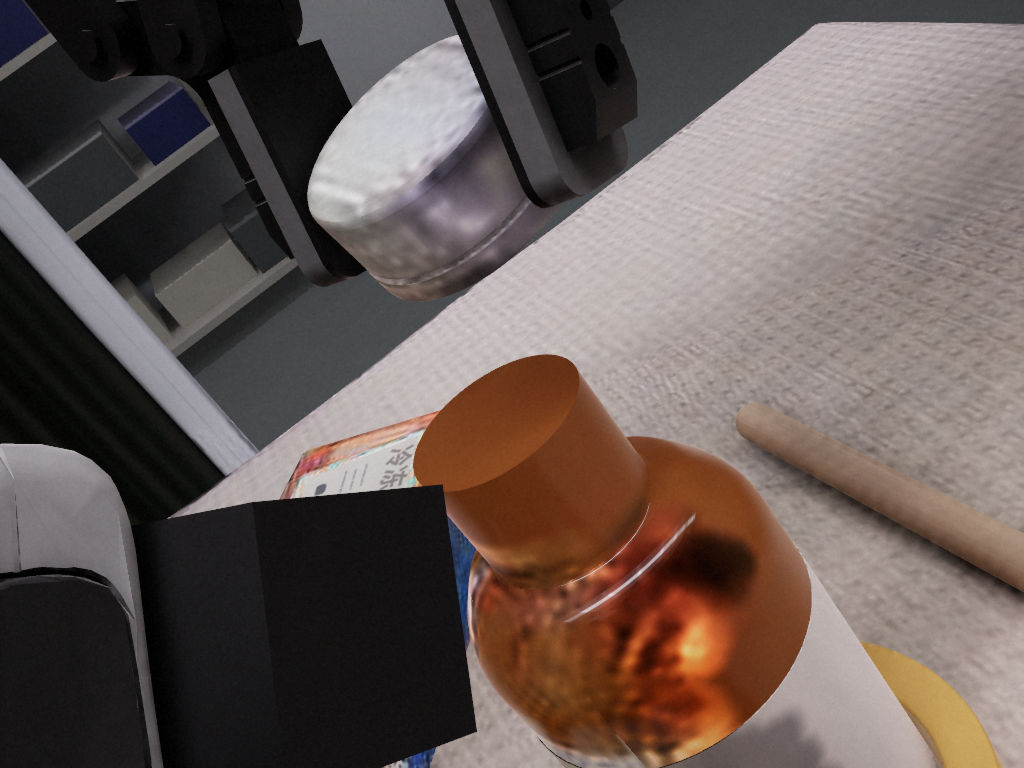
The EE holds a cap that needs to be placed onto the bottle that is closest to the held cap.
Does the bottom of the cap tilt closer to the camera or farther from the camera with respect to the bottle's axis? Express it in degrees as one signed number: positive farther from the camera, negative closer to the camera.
9
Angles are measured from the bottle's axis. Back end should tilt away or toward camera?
away
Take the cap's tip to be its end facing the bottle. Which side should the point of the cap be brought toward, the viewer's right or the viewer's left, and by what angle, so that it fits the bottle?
The viewer's left, 8°
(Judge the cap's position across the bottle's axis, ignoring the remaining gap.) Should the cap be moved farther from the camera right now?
No
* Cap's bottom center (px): x=477, y=202
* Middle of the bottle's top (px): x=494, y=419
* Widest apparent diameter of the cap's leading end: 253 px
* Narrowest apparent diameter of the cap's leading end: 121 px
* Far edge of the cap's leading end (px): x=440, y=161
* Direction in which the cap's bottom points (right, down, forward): [0.58, 0.56, 0.59]
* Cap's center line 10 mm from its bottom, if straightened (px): x=444, y=151
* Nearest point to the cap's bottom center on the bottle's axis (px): x=385, y=270
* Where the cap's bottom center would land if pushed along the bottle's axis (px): x=579, y=356
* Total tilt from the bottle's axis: 12°
